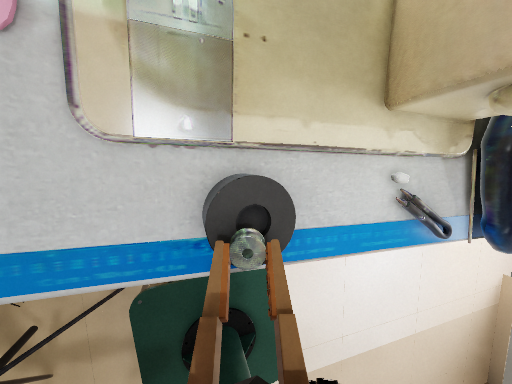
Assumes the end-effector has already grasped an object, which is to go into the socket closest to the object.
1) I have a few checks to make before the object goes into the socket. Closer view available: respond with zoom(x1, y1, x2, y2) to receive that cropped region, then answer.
zoom(180, 160, 300, 280)
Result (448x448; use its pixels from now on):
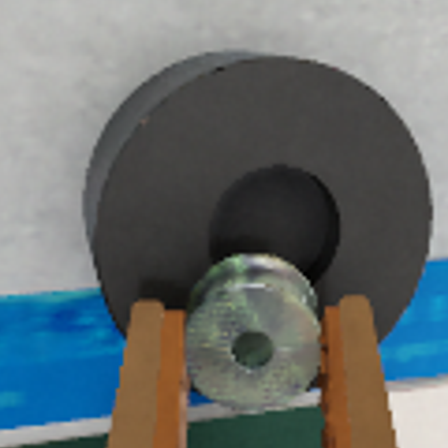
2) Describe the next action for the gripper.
Swing the object's rear end 16° to the right and 7° toward the top of the picture, pivoting on its leading end. Move the object 0.009 m to the right and 0.007 m toward the top of the picture. Then slide it straight in.
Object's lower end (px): [252, 313]
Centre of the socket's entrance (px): [275, 234]
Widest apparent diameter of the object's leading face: 131 px
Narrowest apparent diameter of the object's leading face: 118 px
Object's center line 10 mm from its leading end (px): [252, 347]
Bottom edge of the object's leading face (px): [252, 371]
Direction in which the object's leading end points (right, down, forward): [-0.04, -0.25, 0.97]
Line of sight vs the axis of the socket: 23°
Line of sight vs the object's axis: 28°
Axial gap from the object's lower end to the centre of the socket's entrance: 0.018 m
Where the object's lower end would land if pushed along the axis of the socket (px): [226, 278]
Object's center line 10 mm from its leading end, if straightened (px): [270, 338]
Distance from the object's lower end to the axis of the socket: 0.012 m
